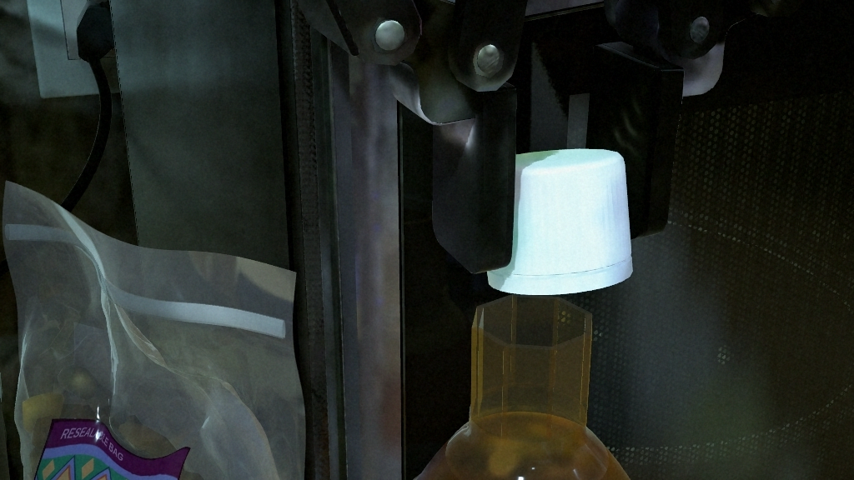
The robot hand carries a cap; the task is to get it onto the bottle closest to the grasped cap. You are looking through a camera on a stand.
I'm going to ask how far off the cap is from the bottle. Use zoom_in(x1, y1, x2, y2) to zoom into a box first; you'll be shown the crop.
zoom_in(360, 90, 710, 440)
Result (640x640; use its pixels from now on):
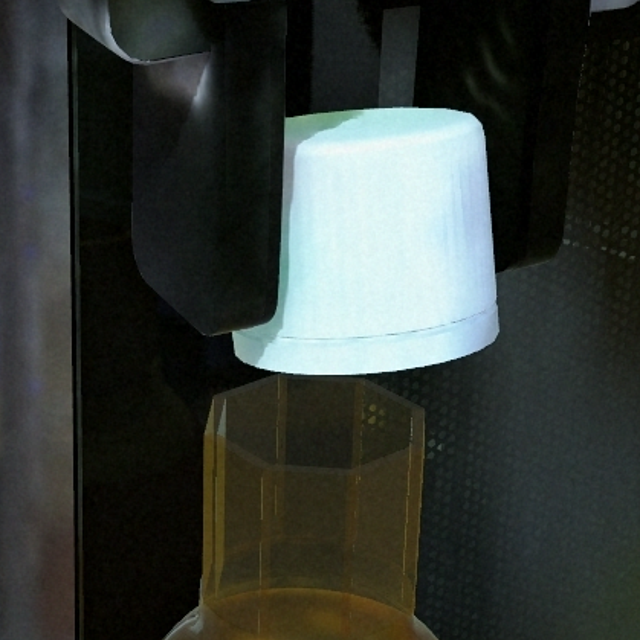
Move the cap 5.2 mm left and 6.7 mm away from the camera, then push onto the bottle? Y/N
No. That move goes the wrong way. Tilt the cap's rear end 7° right and 11° toward the camera, pivoting on its lower end. Move the cap 5.2 mm left and 6.7 mm toward the camera. Then guide it straight on.
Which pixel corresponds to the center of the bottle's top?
[315, 421]
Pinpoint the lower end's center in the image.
[365, 340]
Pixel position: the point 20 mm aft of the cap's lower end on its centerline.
[351, 167]
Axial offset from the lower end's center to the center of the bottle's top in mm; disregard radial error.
7.1 mm
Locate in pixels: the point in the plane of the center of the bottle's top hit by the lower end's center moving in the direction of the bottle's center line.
[362, 397]
